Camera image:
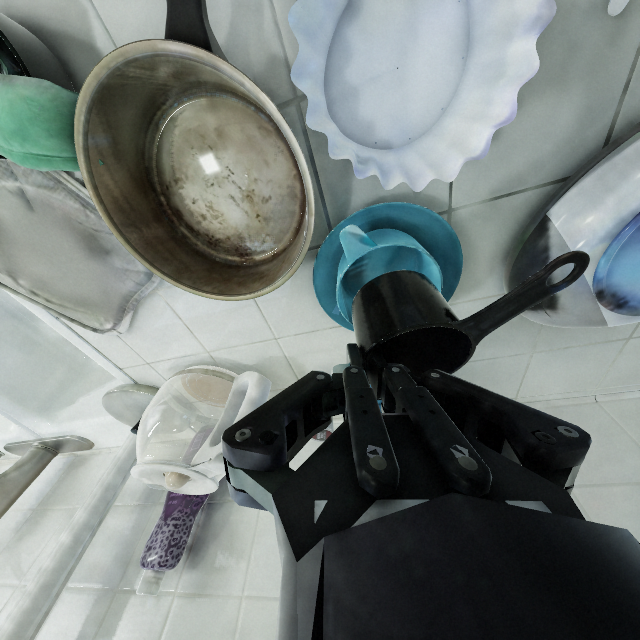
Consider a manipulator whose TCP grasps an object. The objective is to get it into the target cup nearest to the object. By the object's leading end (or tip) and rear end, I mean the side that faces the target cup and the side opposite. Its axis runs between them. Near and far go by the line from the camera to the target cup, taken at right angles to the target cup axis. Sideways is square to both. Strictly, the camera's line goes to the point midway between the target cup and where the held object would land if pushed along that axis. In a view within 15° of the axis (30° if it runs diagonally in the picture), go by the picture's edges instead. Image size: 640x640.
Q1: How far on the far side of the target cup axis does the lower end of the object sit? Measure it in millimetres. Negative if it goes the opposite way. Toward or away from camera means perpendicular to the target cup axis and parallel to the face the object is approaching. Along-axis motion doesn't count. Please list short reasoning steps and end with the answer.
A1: Leading end at [391, 302], target cup at [388, 294]
Gap along the axis ≈ 14.8 mm
Pushed straight in, it lands at [388, 293]
Its miss has a component of 1.1 px nearer to the camera
Scale that way ≈ 0.91 px/mm
Offset = 1.1 / 0.91 = 1.2 mm
So: -1.2
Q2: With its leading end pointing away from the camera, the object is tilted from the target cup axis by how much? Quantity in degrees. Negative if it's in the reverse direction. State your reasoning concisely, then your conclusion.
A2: If it were straight, the object would be seen about 37° from end-on
It's seen about 46° from end-on
Its rear end leans 46 - 37 = 9° further from the camera, so its leading end points nearer to the camera
So: -9
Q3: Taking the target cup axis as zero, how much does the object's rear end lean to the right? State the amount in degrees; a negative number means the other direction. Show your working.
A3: Leading end at [391, 302]
50 mm back along its center line: [410, 349]
If it were straight, that would be at [405, 343]
The difference has a component of 3.2 px to the right
At about 1.5 px/mm, that's 3.2 / 1.5 = 2.1 mm
Its rear end leans asin(2.1 / 50) = 2° that way, so its leading end points to the left
So: 2
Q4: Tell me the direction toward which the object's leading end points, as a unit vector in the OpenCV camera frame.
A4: [-0.07, -0.72, 0.69]
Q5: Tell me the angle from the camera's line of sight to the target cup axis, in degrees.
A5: 35 degrees
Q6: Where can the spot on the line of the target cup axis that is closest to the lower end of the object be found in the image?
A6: [391, 303]
